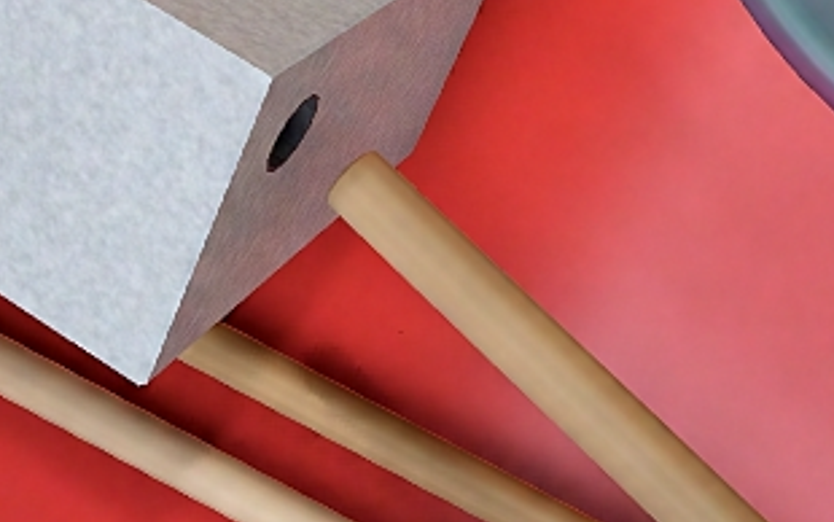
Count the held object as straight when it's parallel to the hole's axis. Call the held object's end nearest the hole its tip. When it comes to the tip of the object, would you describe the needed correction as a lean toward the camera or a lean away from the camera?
Toward

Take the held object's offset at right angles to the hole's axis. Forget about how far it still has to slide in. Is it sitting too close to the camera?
No

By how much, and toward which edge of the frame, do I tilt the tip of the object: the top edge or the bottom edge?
12° toward the bottom edge

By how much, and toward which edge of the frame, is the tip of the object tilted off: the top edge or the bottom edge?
12° toward the top edge

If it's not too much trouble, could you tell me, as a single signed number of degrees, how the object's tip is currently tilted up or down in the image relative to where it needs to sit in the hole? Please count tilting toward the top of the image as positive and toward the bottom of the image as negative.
+12°
